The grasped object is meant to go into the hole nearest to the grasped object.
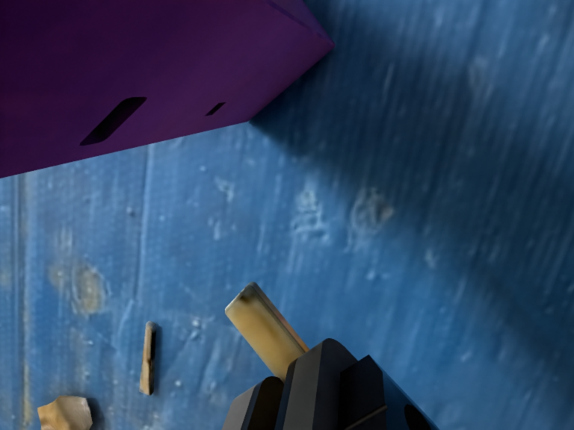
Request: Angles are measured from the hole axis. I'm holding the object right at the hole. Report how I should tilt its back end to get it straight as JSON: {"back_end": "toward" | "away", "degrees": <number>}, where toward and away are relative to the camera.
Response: {"back_end": "away", "degrees": 5}
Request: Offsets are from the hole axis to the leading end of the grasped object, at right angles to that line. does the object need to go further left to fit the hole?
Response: no
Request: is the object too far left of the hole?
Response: yes
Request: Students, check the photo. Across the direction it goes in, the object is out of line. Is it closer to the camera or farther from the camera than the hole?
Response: Farther
